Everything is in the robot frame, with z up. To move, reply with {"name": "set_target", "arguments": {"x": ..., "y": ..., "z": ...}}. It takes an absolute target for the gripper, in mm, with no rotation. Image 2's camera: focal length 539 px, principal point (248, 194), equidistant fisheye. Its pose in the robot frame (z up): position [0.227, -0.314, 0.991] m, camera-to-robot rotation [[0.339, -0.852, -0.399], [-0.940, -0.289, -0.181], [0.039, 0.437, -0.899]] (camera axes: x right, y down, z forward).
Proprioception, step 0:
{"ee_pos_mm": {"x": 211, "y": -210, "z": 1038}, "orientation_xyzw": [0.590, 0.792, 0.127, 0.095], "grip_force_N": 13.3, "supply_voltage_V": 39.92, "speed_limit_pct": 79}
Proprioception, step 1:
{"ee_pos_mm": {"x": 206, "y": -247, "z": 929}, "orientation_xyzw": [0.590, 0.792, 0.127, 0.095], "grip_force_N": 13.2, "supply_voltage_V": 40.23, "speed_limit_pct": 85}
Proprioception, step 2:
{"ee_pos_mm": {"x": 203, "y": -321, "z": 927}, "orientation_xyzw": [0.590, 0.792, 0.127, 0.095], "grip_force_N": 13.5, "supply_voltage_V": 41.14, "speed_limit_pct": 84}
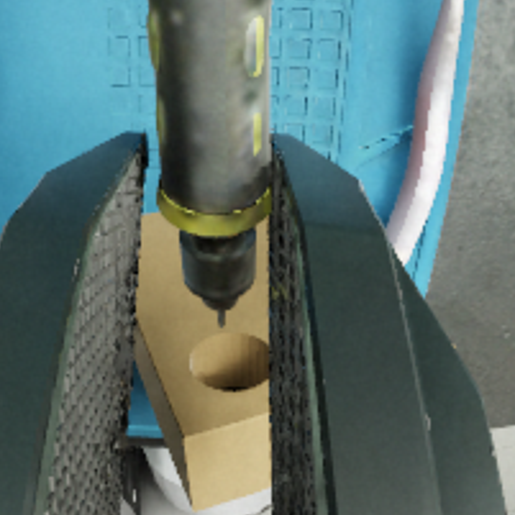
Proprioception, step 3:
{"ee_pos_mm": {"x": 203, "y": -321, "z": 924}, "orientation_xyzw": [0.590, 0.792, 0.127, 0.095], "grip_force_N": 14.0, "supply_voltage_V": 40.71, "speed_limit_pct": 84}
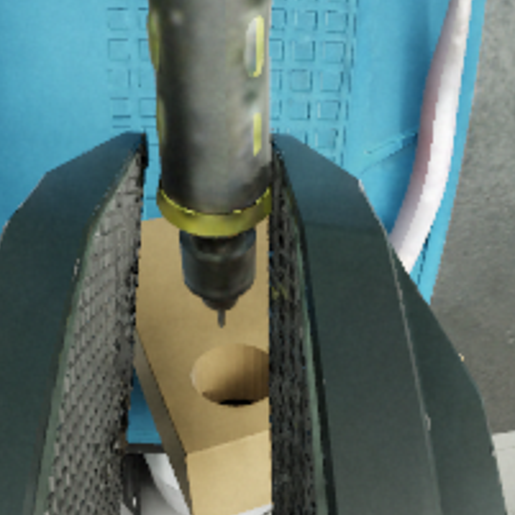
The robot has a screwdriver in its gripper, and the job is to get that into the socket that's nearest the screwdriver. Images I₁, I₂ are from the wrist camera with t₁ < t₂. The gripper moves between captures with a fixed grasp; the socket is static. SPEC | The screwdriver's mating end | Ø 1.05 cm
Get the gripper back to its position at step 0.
{"name": "set_target", "arguments": {"x": 211, "y": -210, "z": 1038}}

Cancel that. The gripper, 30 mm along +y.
{"name": "set_target", "arguments": {"x": 203, "y": -291, "z": 924}}

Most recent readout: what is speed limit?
84%
